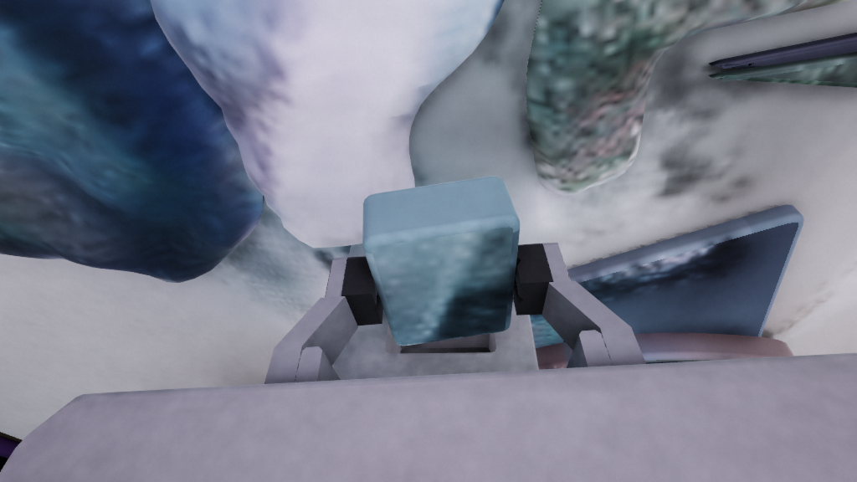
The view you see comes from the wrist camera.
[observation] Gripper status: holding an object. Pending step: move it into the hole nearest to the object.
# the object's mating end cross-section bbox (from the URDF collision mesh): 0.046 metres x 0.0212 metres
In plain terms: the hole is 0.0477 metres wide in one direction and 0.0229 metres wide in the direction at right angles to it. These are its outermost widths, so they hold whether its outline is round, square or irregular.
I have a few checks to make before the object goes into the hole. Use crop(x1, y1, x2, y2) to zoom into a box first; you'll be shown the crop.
crop(330, 170, 620, 460)
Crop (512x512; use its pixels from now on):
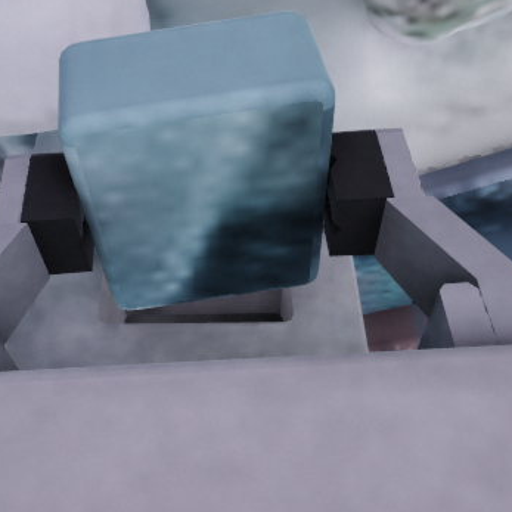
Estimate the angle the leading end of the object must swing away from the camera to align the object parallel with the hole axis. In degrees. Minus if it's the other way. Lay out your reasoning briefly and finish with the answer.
If it were straight, the object would be seen about 33° from end-on
It's seen about 32° from end-on
Its tail end leans 33 - 32 = 1° closer to the camera, so its leading end points farther from the camera
Final answer: -1
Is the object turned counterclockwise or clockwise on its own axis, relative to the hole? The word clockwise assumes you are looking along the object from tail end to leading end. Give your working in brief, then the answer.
Across its leading end, its midline runs from (118, 274) to (304, 247)
Matched to the hole, that would run from (118, 263) to (306, 257)
So it's rolled about 8° counterclockwise
Final answer: Counterclockwise
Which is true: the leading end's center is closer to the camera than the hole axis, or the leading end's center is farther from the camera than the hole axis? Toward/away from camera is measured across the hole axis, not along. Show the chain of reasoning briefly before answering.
Leading end at (211, 260), hole at (194, 281)
Gap along the axis ≈ 15.3 mm
Pushed straight in, it lands at (214, 295)
Its miss has a component of 15.7 px closer to the camera
Scale that way ≈ 3.53 px/mm
Offset = 15.7 / 3.53 = 4.4 mm
Final answer: Closer
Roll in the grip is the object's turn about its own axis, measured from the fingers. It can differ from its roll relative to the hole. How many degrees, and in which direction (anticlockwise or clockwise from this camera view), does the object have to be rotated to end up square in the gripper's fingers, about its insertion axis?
5°, clockwise
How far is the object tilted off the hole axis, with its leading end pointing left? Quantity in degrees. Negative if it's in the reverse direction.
-1
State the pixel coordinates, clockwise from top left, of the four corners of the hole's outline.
(105, 245), (286, 241), (294, 322), (96, 324)
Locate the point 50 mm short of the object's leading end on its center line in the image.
(191, 113)
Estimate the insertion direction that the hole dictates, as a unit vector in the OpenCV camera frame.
[0.09, 0.69, 0.72]
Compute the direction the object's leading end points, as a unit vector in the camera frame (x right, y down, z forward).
[0.11, 0.67, 0.73]
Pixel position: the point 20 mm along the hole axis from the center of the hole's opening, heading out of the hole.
(189, 235)
